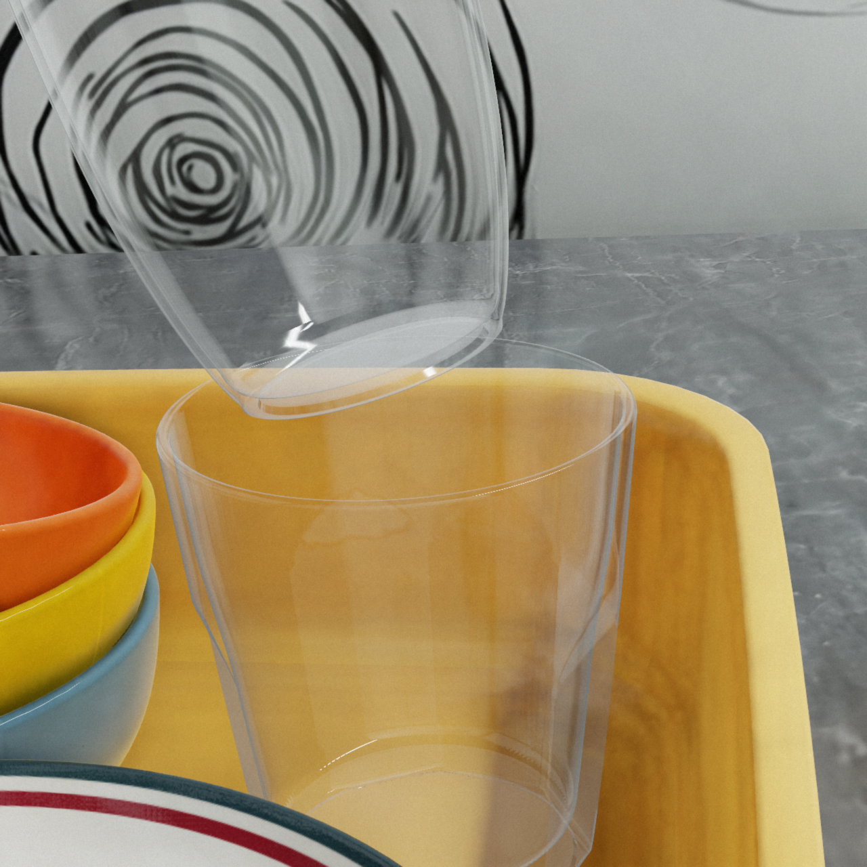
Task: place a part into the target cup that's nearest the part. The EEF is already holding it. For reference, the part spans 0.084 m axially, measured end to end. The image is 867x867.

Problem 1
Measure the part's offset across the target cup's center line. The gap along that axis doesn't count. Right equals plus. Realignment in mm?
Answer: 3 mm
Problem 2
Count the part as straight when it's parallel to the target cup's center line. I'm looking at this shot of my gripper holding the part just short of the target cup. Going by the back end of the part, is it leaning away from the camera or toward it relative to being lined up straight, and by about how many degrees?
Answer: Away from the camera, 5°
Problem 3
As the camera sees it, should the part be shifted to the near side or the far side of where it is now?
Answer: the far side
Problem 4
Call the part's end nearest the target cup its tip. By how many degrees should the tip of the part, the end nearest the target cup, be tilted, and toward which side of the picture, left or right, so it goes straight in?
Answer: 14° to the left
